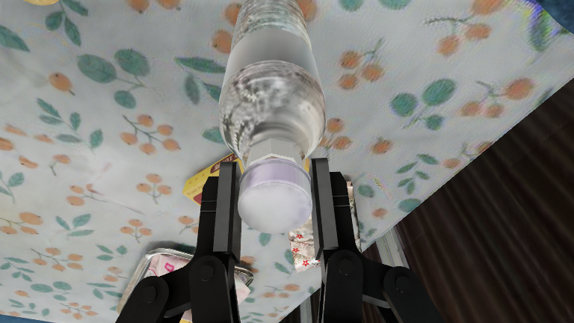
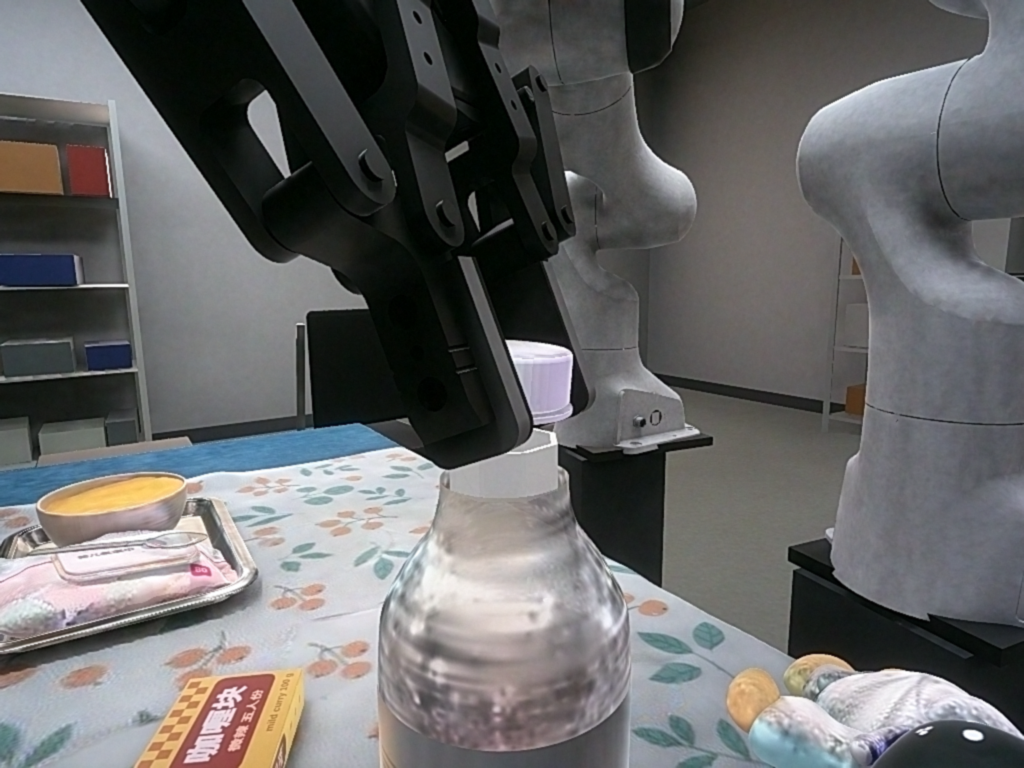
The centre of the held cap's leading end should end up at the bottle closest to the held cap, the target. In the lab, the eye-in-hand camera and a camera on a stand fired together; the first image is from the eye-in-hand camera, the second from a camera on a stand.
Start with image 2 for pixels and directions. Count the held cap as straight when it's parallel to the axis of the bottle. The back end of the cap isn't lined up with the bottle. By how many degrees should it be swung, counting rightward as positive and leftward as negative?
-3.4°
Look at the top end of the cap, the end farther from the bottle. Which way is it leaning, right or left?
Right
